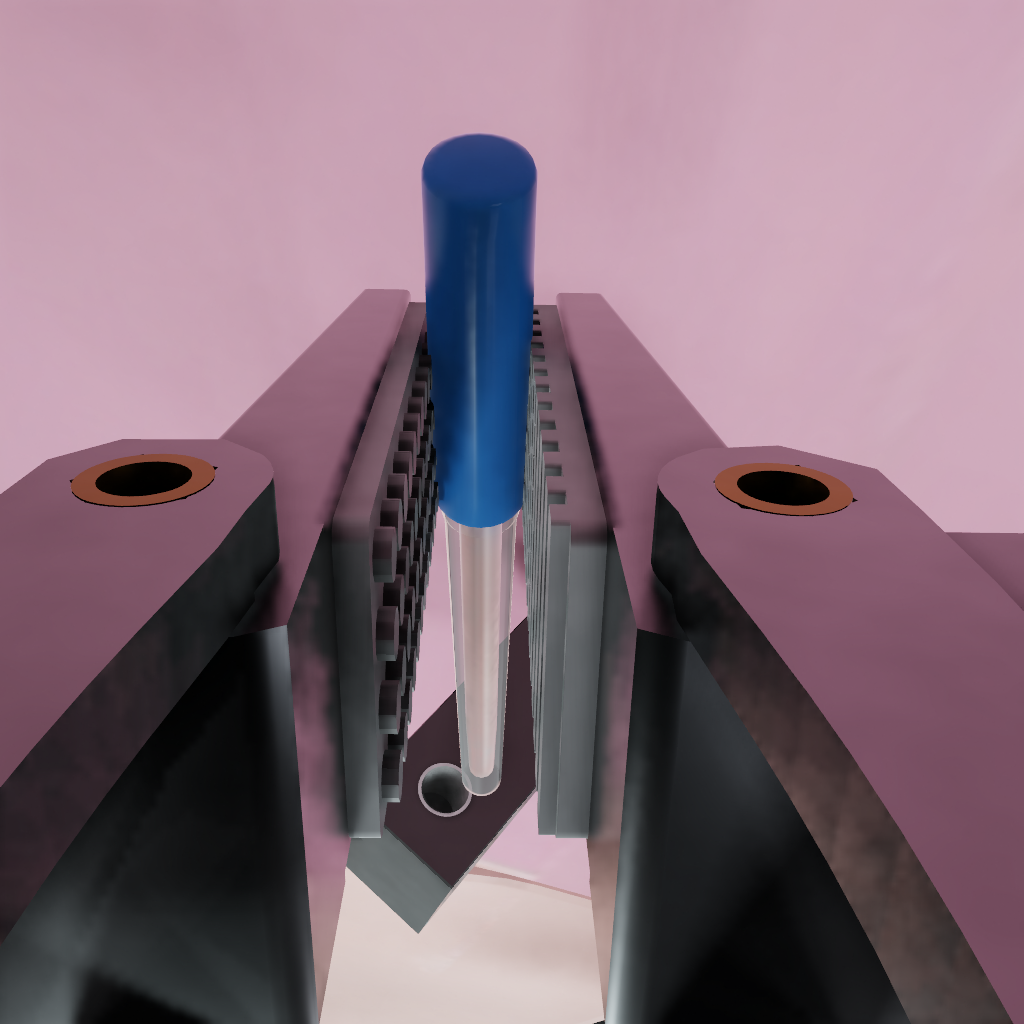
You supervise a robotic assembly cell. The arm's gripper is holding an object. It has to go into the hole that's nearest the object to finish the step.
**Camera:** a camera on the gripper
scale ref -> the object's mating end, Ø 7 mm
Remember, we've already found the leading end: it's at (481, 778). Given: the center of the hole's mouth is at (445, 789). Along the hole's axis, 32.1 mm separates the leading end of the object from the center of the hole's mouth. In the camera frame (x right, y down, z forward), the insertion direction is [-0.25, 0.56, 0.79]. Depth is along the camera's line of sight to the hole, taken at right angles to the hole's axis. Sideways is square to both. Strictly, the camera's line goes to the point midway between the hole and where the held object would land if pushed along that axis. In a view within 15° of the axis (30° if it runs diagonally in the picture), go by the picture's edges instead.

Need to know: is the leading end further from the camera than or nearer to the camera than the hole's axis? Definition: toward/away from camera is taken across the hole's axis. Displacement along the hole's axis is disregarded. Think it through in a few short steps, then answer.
Leading end at (481, 778), hole at (445, 789)
Gap along the axis ≈ 32.1 mm
Pushed straight in, it lands at (445, 837)
Its miss has a component of 40.6 px nearer to the camera
Scale that way ≈ 4.82 px/mm
Offset = 40.6 / 4.82 = 8.4 mm
So: nearer
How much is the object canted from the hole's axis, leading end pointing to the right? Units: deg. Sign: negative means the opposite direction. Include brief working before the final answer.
Leading end at (481, 778)
50 mm back along its center line: (480, 641)
If it were straight, that would be at (565, 645)
The difference has a component of 74.5 px to the left
At about 7.49 px/mm, that's 74.5 / 7.49 = 9.9 mm
Its tail end leans asin(9.9 / 50) = 11° that way, so its leading end points to the right
So: 11
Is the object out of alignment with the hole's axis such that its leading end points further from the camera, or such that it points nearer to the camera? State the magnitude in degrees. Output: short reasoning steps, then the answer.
Leading end at (481, 778)
50 mm back along its center line: (480, 641)
If it were straight, that would be at (565, 645)
The difference has a component of 34.5 px nearer to the camera
At about 6.39 px/mm, that's 34.5 / 6.39 = 5.4 mm
Its tail end leans asin(5.4 / 50) = 6° that way, so its leading end points further from the camera
So: further, 6 degrees
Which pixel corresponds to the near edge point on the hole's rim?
(433, 809)
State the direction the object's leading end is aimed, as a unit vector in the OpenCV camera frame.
[-0.02, 0.58, 0.81]
